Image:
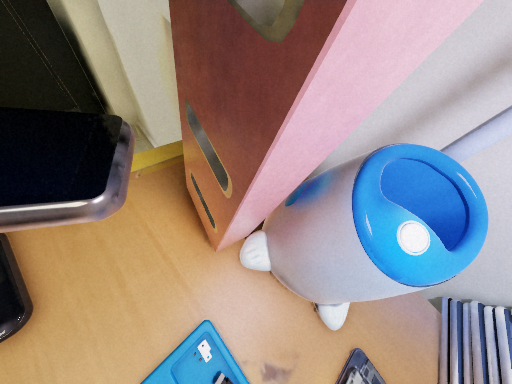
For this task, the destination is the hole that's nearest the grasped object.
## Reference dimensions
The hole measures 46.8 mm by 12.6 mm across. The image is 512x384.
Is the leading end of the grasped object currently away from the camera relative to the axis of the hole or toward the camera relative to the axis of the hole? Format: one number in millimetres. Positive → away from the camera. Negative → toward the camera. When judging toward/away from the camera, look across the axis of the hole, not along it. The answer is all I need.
0
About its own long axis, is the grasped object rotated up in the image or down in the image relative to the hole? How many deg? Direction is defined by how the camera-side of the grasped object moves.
up, 6°
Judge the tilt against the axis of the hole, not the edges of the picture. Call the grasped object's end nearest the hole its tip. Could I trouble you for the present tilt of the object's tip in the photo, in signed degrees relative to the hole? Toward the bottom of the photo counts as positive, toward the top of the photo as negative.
+10°
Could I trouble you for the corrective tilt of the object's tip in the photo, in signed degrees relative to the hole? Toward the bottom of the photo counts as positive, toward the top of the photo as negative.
-10°
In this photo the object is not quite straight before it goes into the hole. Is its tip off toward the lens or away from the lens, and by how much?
Toward the lens, 11°
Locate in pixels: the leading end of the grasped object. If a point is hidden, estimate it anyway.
(130, 160)
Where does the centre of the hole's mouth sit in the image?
(205, 146)
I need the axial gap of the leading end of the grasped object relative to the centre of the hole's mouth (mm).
29 mm
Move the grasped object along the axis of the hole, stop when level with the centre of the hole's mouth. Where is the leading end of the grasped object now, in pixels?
(205, 147)
